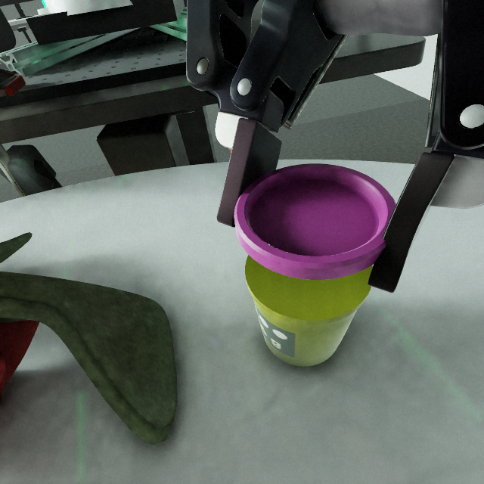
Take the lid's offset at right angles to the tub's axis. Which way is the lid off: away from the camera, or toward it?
away
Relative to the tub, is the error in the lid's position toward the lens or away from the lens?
Away from the lens
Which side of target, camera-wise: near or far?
Far.
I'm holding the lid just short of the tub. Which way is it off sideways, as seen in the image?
Right.
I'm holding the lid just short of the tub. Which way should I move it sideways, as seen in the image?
Left.
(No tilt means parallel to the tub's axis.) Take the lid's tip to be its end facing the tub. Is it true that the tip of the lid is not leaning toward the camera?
Yes
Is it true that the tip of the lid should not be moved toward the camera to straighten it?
No
